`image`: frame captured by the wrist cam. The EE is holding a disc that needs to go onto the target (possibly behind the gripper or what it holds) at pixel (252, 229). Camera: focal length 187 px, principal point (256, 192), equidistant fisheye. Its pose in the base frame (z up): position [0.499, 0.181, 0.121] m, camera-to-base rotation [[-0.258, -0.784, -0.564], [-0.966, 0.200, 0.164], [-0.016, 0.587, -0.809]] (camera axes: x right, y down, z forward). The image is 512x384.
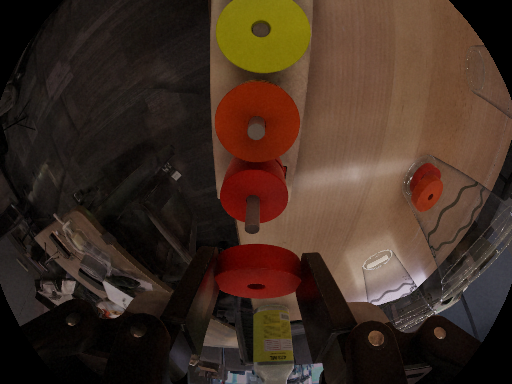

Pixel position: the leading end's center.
(258, 265)

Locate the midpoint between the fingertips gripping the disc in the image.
(258, 268)

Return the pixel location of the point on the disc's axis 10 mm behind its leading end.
(257, 286)

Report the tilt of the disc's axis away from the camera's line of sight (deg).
64

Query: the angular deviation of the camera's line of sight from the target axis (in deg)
48

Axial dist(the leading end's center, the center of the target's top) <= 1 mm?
no

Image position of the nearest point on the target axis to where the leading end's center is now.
(251, 254)

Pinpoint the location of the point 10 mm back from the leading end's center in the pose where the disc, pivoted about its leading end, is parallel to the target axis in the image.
(257, 285)

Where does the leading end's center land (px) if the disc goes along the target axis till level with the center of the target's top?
(258, 241)

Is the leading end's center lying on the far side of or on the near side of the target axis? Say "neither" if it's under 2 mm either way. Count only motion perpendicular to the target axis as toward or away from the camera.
far side

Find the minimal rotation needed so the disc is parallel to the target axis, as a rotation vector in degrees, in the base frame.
[2, 5, 0]

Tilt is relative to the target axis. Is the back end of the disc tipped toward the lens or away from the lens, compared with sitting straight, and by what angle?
Away from the lens, 6°

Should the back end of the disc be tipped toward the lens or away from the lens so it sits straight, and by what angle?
Toward the lens, 6°

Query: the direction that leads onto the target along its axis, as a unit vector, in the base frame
[0.00, 0.00, -1.00]

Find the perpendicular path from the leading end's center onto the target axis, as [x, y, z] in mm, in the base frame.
[9.2, 0.5, 0.0]
